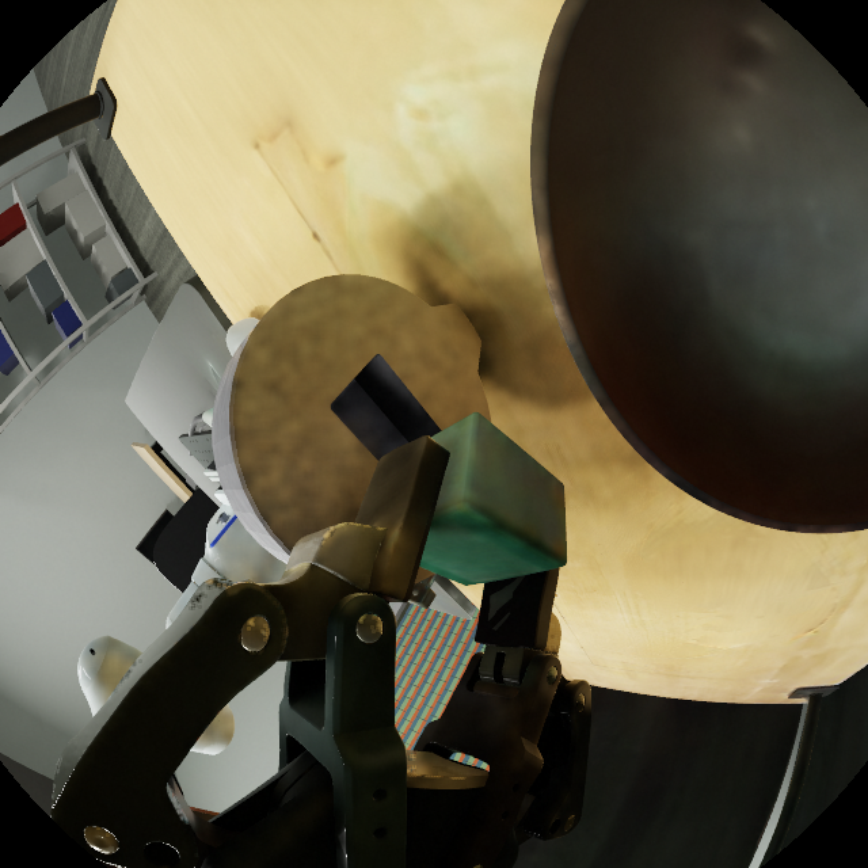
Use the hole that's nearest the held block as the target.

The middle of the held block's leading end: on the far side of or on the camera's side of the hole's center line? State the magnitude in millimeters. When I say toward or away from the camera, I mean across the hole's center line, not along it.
7 mm to the camera's side
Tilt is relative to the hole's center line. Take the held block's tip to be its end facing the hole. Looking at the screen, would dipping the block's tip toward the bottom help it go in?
No
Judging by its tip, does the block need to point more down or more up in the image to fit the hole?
up
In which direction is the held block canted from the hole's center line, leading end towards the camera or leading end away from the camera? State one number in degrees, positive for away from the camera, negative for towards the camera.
-3
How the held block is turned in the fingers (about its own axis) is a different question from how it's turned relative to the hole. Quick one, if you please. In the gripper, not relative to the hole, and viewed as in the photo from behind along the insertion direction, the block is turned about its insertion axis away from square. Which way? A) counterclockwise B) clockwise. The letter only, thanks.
A
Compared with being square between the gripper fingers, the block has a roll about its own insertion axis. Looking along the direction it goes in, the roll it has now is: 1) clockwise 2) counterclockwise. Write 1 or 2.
2
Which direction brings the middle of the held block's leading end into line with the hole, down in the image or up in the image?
Up
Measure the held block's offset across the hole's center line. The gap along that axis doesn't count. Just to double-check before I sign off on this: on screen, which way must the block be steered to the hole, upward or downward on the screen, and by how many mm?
Upward, 35 mm
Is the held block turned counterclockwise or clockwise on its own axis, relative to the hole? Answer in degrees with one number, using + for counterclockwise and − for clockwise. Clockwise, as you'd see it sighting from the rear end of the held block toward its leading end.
12
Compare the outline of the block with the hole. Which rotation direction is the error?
Counterclockwise
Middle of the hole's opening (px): (394, 423)
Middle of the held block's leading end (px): (425, 528)
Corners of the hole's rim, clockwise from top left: (378, 351), (447, 437), (412, 496), (328, 406)
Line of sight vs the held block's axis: 44°
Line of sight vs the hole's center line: 40°
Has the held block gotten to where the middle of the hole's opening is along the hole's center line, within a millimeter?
No
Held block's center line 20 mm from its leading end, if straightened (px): (476, 530)
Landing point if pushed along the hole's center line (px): (389, 526)
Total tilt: 15°
